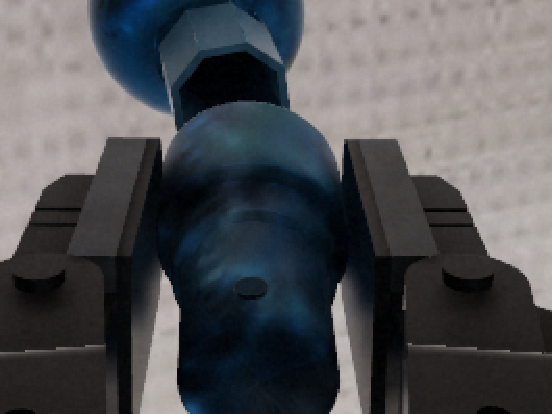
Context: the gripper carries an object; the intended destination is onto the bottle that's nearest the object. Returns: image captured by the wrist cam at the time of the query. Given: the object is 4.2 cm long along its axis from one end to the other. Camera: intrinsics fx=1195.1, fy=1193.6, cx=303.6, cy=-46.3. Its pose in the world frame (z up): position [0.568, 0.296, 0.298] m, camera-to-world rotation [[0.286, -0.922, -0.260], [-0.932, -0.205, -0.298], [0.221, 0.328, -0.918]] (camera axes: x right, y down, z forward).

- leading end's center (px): (251, 176)
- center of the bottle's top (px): (231, 100)
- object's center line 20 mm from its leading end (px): (250, 261)
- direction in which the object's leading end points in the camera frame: [-0.03, -0.35, 0.94]
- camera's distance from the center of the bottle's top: 18.3 cm
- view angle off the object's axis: 31°
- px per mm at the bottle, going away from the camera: 5.8
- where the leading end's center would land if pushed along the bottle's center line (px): (228, 114)

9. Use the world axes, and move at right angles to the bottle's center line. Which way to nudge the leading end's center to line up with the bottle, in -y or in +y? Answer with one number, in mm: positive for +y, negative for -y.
0.3

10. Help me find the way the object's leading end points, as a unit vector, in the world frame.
[0.07, -0.17, -0.98]

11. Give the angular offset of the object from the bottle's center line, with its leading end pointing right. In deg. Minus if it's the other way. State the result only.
11

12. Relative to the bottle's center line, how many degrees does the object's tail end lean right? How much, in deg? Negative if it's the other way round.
-11

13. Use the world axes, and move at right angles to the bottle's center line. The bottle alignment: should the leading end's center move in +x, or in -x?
+x

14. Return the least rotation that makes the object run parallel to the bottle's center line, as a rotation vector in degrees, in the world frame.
[10, 4, 0]

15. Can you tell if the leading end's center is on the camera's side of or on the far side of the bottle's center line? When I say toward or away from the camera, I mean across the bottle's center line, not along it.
far side

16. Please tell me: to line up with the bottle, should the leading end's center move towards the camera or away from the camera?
towards
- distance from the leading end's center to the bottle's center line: 2.4 mm
